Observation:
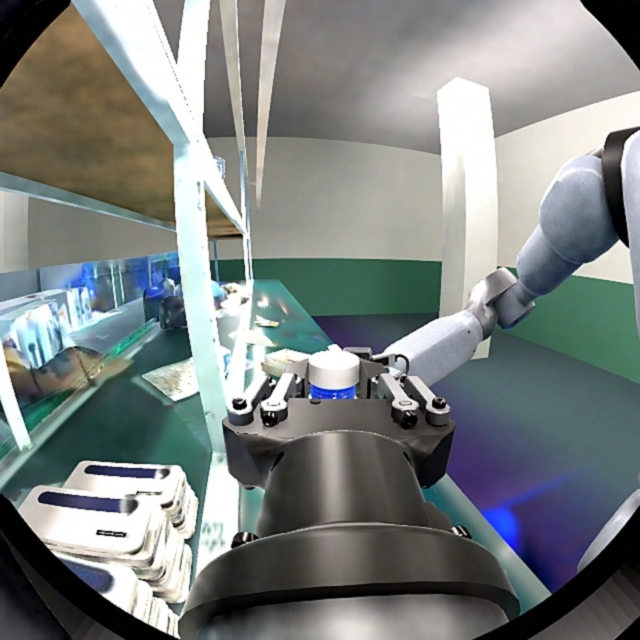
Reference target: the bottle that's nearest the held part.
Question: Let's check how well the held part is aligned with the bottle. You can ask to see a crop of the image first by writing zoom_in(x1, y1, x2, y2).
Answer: zoom_in(280, 320, 380, 420)
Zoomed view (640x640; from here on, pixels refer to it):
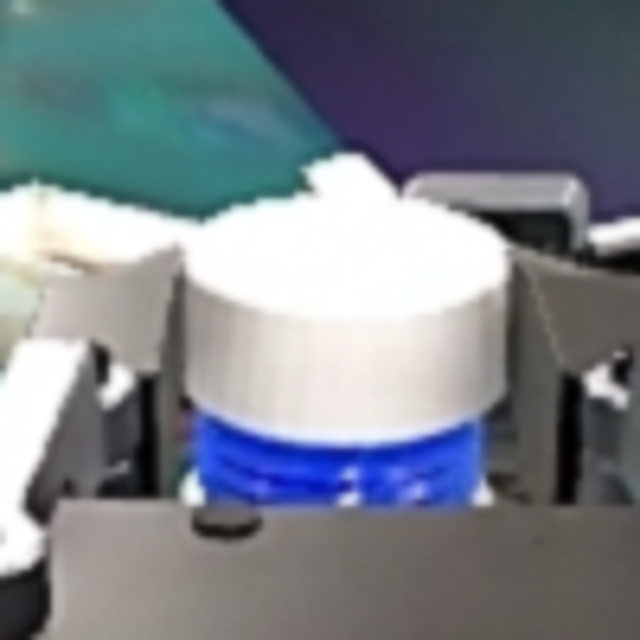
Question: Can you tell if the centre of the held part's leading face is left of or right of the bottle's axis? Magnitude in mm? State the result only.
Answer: 0.3 mm right
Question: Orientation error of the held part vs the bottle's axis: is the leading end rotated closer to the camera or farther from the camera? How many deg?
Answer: 1.7° farther
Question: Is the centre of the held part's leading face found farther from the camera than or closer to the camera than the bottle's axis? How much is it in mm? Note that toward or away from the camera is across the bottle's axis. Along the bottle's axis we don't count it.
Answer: 1.7 mm farther
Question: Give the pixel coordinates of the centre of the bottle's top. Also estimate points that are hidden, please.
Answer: [339, 393]
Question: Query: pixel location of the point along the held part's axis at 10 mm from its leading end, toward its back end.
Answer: [344, 290]
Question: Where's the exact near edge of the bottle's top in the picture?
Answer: [338, 448]
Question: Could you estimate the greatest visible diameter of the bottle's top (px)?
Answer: 273
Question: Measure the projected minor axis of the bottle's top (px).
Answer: 104
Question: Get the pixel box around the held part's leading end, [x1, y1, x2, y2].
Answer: [177, 312, 508, 445]
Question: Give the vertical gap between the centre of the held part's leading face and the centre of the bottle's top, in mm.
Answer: 1.6
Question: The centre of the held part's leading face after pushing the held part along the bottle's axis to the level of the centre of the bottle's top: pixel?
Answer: [342, 387]
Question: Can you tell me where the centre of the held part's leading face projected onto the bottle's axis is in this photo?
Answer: [339, 379]
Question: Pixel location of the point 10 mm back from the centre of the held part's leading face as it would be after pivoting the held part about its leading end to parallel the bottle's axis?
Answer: [344, 289]
